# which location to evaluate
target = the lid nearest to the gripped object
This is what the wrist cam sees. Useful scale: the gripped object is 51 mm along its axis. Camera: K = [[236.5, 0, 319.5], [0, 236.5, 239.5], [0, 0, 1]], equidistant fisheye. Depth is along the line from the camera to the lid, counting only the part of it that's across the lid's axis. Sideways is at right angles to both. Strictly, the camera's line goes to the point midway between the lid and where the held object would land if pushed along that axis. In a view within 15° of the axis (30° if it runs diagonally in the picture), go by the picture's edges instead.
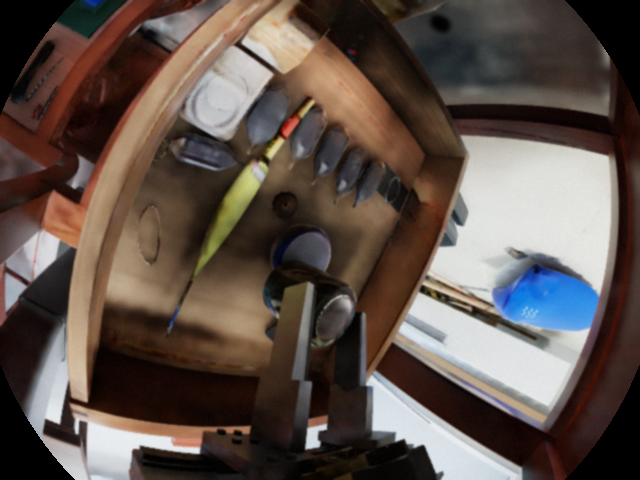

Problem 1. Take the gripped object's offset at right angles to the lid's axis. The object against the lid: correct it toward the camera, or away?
away
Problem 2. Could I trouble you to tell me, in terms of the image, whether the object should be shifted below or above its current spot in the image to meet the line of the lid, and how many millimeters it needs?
Above, 23.5 mm
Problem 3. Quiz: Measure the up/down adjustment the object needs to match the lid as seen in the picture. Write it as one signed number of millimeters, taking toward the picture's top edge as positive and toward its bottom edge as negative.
+23.5 mm
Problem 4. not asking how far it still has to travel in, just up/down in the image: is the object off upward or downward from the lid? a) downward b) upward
a
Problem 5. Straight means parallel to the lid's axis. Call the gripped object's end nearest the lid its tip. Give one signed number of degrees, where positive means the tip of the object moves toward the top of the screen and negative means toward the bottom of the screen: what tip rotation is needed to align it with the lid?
7
